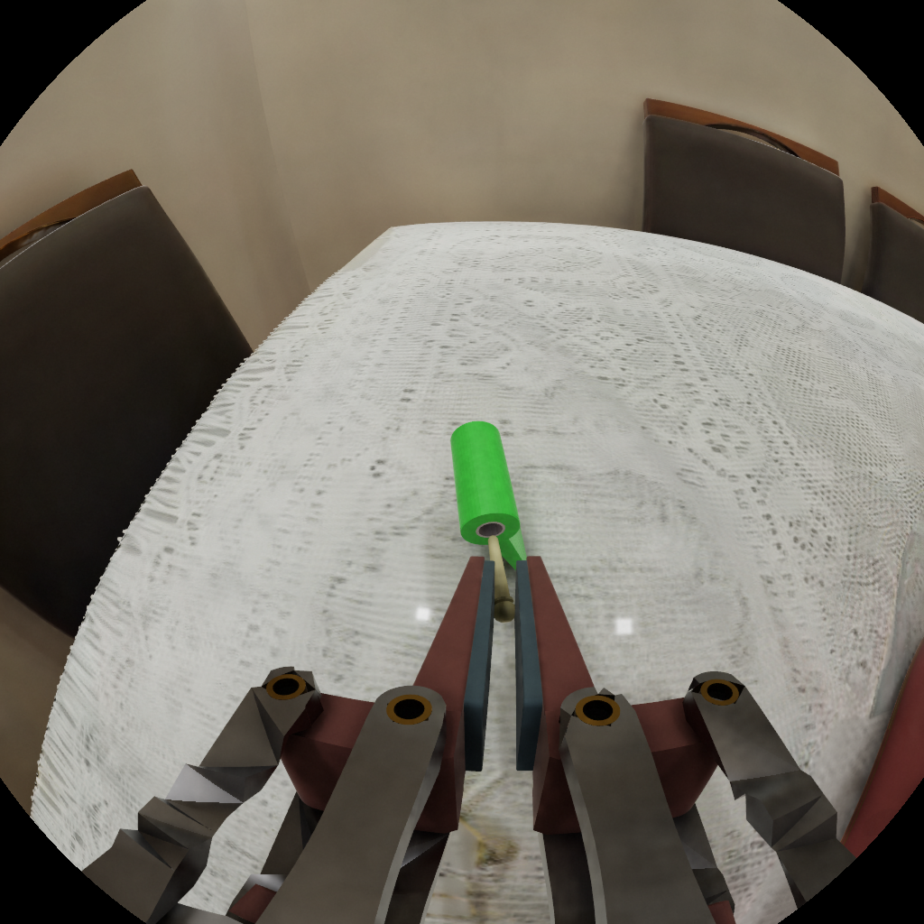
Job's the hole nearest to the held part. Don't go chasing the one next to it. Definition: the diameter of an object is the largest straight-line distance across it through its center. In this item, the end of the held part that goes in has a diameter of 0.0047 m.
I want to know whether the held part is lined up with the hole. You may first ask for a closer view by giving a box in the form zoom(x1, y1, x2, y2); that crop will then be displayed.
zoom(430, 490, 560, 620)
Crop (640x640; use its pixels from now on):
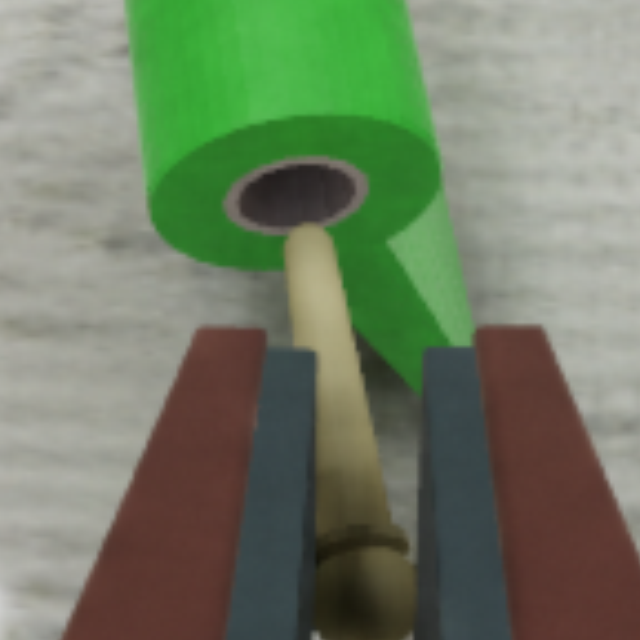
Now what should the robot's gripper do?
Move the held part 2.1 mm closer to the camera. Then push it straight in.
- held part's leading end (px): (306, 233)
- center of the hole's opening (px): (296, 197)
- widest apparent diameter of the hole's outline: 118 px
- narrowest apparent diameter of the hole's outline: 62 px
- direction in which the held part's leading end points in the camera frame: [-0.10, -0.74, 0.67]
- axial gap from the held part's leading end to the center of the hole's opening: 1.7 mm
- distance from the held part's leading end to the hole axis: 2.1 mm
